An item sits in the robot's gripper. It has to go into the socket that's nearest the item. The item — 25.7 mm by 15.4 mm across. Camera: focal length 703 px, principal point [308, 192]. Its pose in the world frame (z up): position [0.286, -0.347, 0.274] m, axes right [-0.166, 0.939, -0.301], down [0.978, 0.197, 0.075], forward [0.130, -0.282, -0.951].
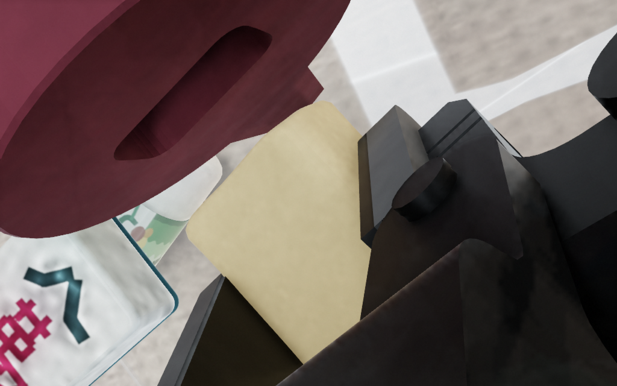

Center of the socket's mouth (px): [194, 97]
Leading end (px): [250, 162]
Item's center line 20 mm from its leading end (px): [350, 272]
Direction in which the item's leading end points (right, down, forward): [-0.67, -0.74, 0.09]
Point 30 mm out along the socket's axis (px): [332, 262]
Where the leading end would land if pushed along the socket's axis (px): [193, 93]
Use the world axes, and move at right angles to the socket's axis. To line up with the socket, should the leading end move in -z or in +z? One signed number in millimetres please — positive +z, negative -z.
-1.5
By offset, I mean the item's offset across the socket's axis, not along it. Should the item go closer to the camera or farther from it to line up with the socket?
Farther
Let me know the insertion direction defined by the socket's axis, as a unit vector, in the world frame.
[-0.61, -0.79, 0.00]
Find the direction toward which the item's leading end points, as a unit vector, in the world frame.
[-0.60, -0.80, 0.06]
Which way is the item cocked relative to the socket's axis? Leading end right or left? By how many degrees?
Left, 2 degrees
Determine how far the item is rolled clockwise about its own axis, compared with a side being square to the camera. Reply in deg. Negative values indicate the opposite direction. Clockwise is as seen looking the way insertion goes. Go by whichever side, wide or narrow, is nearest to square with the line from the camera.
-33
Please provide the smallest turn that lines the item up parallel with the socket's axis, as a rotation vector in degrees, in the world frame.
[3, -2, -1]
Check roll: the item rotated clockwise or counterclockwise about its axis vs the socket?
Counterclockwise
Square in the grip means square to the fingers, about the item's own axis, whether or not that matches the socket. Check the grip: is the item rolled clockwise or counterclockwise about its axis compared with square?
Counterclockwise
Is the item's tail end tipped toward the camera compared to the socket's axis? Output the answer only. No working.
No
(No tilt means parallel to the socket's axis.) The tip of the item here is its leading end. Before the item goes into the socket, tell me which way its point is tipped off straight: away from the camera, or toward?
Toward
